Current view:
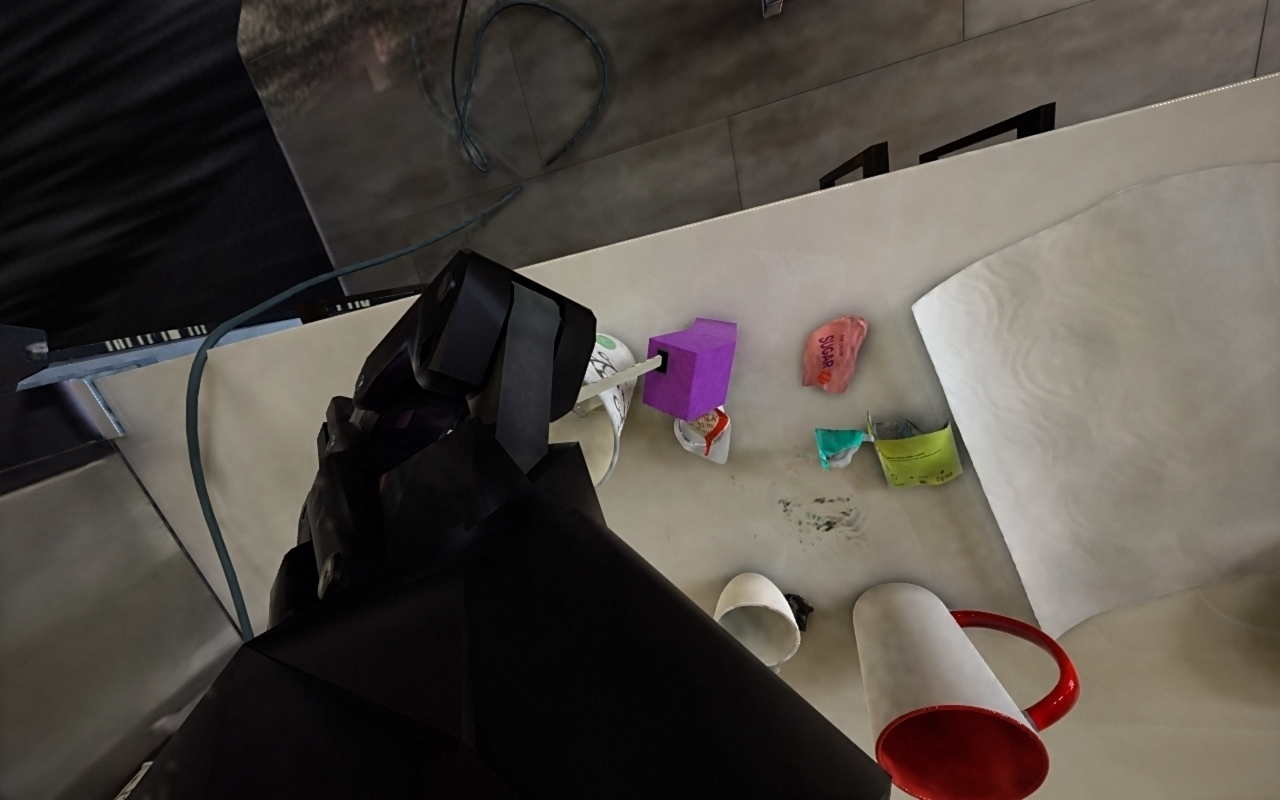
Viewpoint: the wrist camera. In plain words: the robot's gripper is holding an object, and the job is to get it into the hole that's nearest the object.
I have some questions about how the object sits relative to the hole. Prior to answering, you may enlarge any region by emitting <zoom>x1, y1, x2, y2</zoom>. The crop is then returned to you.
<zoom>610, 300, 710, 400</zoom>
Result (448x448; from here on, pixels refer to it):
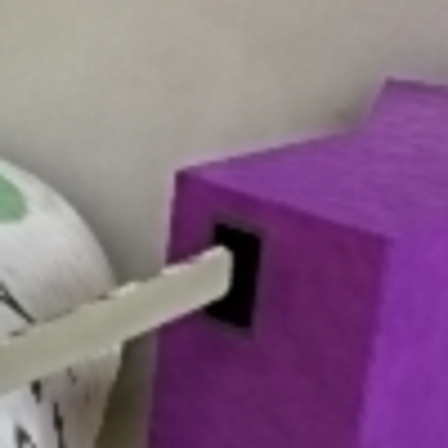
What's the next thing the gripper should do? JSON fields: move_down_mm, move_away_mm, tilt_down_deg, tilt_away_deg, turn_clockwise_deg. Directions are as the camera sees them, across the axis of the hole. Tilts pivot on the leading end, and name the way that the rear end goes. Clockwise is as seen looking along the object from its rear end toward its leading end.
{"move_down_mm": 1.1, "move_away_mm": 4.4, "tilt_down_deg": -5, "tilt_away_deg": 2, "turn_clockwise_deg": 1}
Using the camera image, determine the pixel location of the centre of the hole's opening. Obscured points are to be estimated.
(232, 276)
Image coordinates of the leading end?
(227, 268)
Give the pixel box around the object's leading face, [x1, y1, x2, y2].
[221, 244, 232, 293]
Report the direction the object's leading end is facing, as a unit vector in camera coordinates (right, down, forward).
[0.60, -0.31, 0.73]
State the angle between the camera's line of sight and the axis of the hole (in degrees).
40
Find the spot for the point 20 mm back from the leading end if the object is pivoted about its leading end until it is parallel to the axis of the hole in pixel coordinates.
(115, 301)
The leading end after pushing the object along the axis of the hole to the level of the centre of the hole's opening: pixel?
(257, 260)
